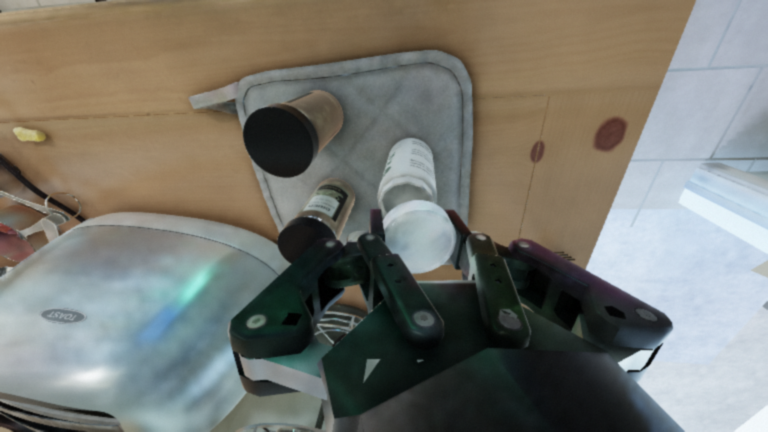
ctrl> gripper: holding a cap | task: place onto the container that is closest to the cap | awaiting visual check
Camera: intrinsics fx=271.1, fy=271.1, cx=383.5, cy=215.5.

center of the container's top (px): (405, 206)
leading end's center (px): (415, 232)
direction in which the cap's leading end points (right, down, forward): [-0.05, -0.47, 0.88]
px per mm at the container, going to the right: 1.6
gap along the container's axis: 22.7 mm
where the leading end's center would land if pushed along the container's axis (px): (415, 212)
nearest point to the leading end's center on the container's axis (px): (404, 226)
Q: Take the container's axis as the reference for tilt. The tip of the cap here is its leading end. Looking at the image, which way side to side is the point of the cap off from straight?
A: Left
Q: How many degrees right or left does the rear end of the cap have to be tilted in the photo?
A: 9° left.
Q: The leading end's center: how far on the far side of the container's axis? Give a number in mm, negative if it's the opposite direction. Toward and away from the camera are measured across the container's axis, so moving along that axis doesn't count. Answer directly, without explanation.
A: 3.9
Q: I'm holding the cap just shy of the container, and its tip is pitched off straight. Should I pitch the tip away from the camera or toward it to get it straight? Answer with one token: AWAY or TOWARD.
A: TOWARD
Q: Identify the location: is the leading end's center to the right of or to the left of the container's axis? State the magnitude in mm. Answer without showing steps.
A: right, 6.5 mm
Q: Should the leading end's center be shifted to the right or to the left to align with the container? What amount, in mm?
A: left, 6.5 mm
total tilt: 10 deg
